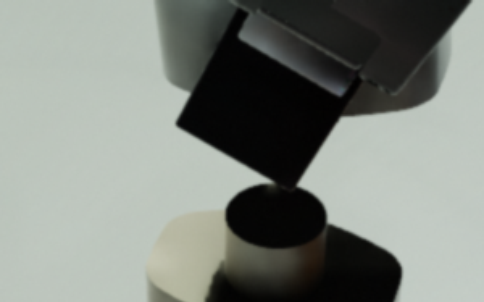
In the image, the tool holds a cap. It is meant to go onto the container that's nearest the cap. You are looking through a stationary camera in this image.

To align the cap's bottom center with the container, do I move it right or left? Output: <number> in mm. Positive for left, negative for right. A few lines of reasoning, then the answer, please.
Bottom at (306, 59), container at (276, 214)
Gap along the axis ≈ 35.3 mm
Pushed straight on, it lands at (299, 227)
Its miss has a component of 23.4 px right
Scale that way ≈ 5.71 px/mm
Offset = 23.4 / 5.71 = 4.1 mm
So: 4.1

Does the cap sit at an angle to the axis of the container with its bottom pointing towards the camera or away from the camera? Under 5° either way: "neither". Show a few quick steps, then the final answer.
Bottom at (306, 59)
10 mm back along its center line: (302, 6)
If it were straight, that would be at (308, 6)
The difference has a component of 0.8 px away from the camera
At about 3.58 px/mm, that's 0.8 / 3.58 = 0.2 mm
Its back end leans asin(0.2 / 10) = 1° that way, so its bottom points towards the camera
So: neither

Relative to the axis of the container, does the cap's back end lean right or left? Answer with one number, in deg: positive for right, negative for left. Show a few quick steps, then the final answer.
Bottom at (306, 59)
10 mm back along its center line: (302, 6)
If it were straight, that would be at (308, 6)
The difference has a component of 6.1 px left
At about 6.39 px/mm, that's 6.1 / 6.39 = 1.0 mm
Its back end leans asin(1.0 / 10) = 6° that way, so its bottom points right
So: -6

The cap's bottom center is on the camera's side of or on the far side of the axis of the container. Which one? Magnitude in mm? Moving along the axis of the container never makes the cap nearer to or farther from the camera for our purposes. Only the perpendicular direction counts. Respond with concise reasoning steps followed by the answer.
Bottom at (306, 59), container at (276, 214)
Gap along the axis ≈ 35.3 mm
Pushed straight on, it lands at (299, 227)
Its miss has a component of 11.7 px towards the camera
Scale that way ≈ 3.71 px/mm
Offset = 11.7 / 3.71 = 3.2 mm
So: Camera's side, 3.2 mm
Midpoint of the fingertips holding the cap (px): (273, 83)
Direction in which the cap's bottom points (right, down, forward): [0.07, 0.74, 0.67]
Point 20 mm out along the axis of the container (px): (278, 123)
